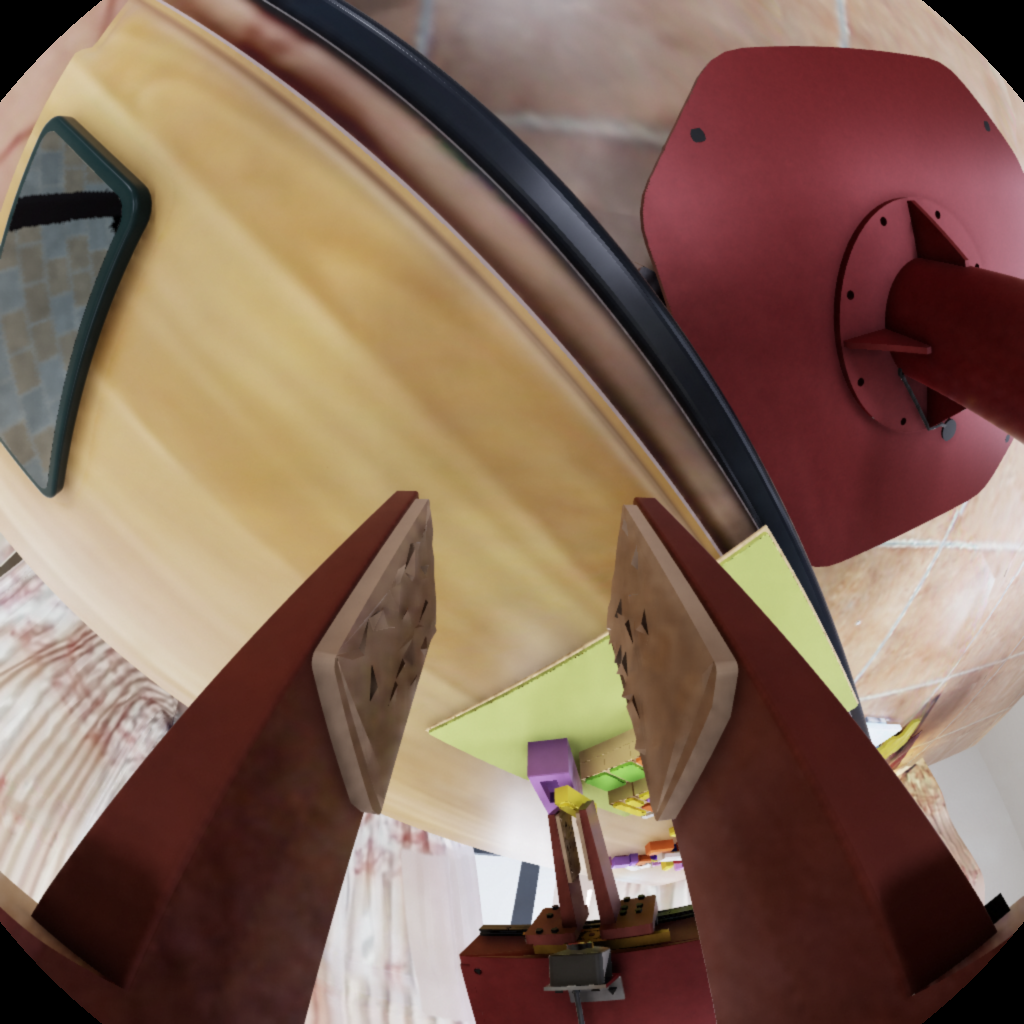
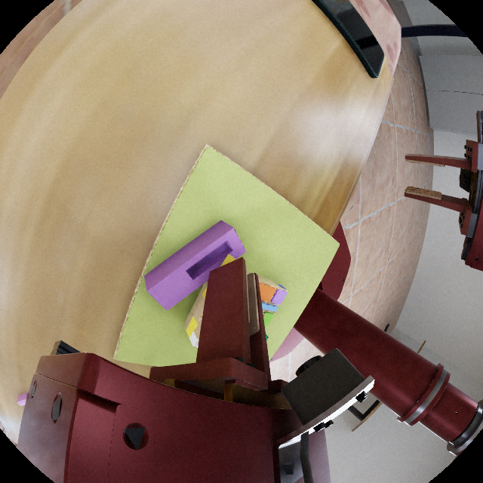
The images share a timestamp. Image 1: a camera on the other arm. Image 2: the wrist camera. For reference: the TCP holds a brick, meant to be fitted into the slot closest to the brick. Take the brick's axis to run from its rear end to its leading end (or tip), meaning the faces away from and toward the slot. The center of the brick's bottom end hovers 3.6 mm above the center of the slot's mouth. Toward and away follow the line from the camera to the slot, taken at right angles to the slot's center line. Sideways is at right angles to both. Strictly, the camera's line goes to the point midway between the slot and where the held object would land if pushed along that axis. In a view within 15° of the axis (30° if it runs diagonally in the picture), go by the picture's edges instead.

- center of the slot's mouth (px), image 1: [553, 792]
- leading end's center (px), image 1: [576, 796]
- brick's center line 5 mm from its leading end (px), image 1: [576, 804]
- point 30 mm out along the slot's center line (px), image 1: [554, 842]
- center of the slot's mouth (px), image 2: [209, 260]
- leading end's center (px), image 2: [219, 276]
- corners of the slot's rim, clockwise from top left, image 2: [185, 270], [227, 240], [233, 250], [192, 280]
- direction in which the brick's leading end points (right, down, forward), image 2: [-0.51, -0.28, 0.81]
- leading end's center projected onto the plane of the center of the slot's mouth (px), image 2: [217, 274]
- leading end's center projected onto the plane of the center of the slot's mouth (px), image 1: [575, 790]
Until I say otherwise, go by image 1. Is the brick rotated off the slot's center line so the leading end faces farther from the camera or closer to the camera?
farther
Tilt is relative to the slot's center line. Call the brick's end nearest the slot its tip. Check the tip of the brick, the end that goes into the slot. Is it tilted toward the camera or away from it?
Away from it
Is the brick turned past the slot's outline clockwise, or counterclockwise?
counterclockwise
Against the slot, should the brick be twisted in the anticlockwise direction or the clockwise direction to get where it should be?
clockwise
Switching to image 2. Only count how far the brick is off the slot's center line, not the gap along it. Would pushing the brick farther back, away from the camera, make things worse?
Yes
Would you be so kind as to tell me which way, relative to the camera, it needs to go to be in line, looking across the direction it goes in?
Toward the camera
